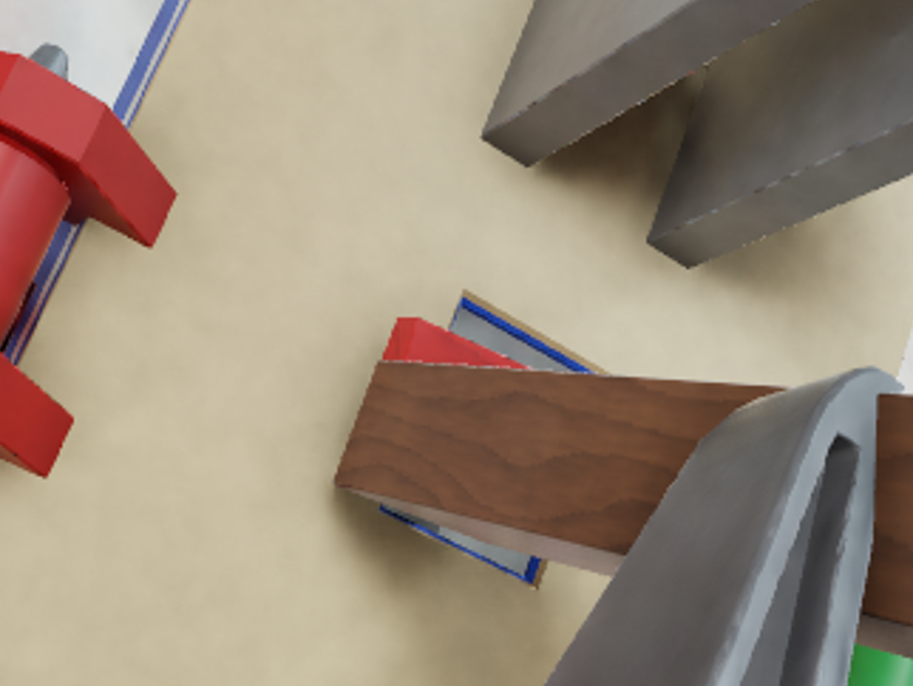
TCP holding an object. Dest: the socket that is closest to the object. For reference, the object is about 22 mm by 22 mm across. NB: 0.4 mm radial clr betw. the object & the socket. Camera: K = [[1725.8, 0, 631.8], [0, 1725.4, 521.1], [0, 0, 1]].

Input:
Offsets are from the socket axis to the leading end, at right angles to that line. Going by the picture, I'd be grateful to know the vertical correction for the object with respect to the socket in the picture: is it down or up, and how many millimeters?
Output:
Down, 4 mm

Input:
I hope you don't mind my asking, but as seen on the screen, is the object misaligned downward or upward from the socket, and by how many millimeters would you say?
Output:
Upward, 4 mm

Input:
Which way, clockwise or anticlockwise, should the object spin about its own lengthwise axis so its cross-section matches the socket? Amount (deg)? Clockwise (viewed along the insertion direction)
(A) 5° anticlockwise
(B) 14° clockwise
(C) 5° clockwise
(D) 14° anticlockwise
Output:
C

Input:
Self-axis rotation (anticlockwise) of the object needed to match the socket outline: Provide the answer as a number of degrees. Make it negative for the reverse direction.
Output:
-5

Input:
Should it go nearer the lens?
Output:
No

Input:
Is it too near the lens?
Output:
Yes

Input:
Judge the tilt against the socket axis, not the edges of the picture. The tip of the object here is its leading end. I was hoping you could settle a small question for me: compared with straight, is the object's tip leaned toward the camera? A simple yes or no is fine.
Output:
No

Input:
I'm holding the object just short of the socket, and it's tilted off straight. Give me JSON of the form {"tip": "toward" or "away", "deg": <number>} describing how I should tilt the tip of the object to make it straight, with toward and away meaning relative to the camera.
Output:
{"tip": "toward", "deg": 5}

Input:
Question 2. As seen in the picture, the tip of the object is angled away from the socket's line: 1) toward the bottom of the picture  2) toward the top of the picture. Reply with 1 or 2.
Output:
2
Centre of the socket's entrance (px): (500, 440)
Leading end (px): (436, 428)
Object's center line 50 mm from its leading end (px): (639, 458)
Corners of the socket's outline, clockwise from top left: (464, 291), (612, 376), (536, 588), (378, 510)
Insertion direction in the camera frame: [-0.54, 0.09, 0.84]
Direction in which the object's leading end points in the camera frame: [-0.50, -0.10, 0.86]
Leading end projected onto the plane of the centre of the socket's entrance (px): (415, 435)
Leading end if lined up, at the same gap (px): (523, 434)
